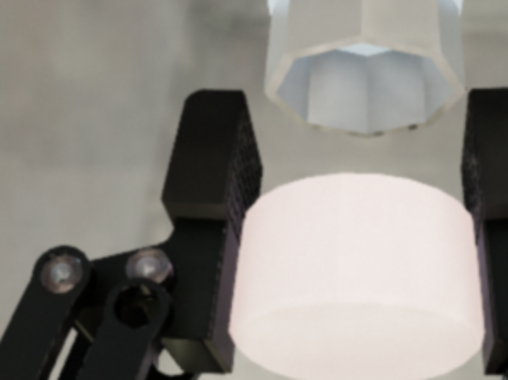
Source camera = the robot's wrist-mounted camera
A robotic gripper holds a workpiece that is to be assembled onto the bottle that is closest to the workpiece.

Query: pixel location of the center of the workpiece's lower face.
(358, 238)
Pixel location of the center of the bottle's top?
(364, 92)
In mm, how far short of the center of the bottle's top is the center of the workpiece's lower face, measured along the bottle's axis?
13.9 mm
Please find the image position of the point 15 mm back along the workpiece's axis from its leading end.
(357, 343)
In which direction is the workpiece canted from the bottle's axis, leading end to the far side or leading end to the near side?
Far side
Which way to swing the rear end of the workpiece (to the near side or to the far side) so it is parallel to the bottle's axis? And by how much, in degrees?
Far side, 12 degrees
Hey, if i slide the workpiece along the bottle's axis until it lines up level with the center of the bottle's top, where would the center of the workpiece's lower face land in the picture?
(359, 144)
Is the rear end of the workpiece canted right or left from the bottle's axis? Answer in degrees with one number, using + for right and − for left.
-1
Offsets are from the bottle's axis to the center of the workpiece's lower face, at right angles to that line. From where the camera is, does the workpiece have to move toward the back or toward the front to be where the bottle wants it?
front
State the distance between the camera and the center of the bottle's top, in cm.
8.7 cm
